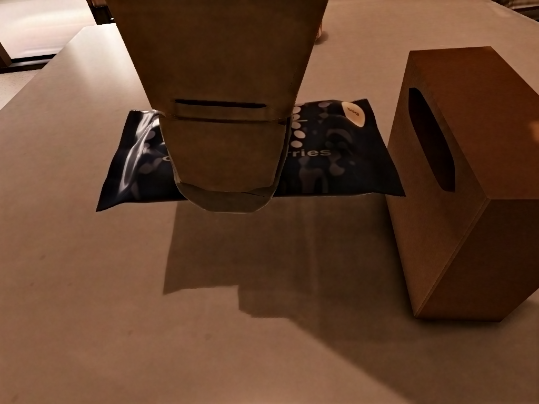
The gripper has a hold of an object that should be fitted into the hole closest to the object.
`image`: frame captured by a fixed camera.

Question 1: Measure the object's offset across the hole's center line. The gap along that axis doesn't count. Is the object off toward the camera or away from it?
away
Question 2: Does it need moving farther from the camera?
No.
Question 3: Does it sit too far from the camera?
Yes.
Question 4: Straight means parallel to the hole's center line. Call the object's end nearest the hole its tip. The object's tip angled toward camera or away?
away
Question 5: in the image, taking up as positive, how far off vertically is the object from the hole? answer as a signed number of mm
-2.4 mm
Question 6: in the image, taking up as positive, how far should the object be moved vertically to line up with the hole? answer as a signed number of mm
+2.4 mm
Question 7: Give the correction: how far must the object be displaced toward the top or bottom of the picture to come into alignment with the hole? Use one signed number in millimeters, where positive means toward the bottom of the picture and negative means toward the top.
-2.4 mm
